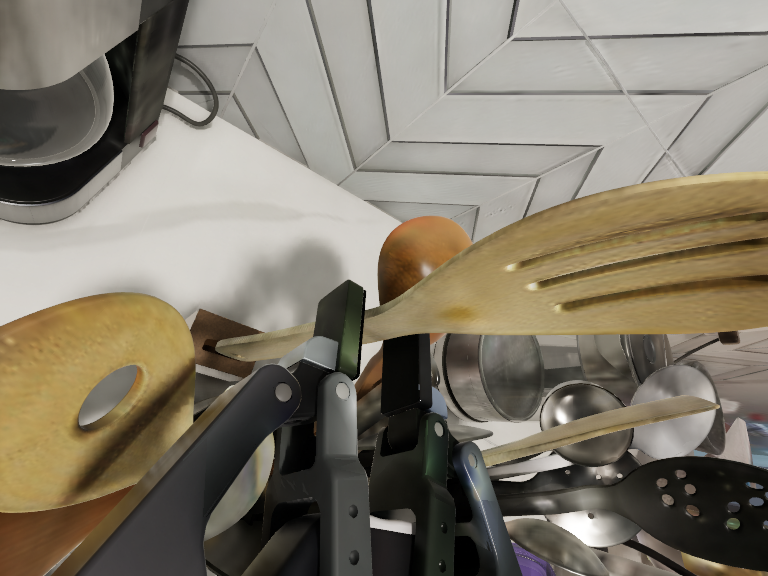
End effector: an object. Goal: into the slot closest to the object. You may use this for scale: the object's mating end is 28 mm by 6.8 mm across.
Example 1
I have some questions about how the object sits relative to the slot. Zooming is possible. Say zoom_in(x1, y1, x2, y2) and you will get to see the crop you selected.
zoom_in(170, 280, 310, 420)
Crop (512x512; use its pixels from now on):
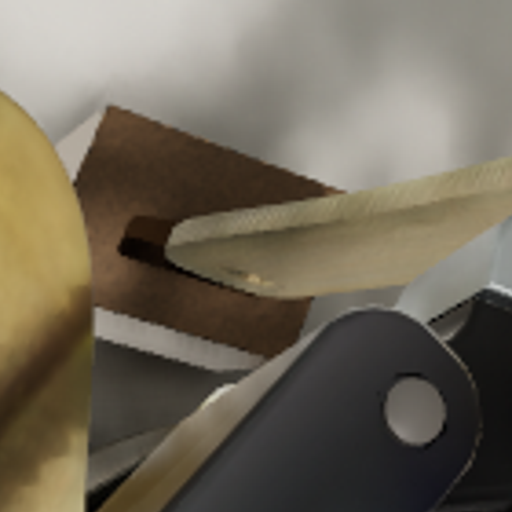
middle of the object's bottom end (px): [212, 265]
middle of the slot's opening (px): [198, 254]
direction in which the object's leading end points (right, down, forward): [-0.66, 0.20, 0.73]
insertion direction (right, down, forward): [-0.61, 0.22, 0.76]
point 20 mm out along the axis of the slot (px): [225, 245]
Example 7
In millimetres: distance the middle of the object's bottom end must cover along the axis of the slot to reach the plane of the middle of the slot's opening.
Can't tell exactly from this far: roughly 3 to 37 mm. A closer look would help.
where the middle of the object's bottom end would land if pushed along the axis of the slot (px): [184, 273]
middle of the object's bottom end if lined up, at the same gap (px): [227, 244]
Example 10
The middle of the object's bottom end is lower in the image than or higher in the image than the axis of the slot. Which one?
lower
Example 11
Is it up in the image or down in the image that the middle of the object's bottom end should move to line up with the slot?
up
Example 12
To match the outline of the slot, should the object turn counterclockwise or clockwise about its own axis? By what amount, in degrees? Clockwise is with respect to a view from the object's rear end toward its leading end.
3° counterclockwise
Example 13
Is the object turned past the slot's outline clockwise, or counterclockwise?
clockwise
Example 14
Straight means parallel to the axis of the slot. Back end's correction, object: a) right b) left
b
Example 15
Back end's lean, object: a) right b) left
a
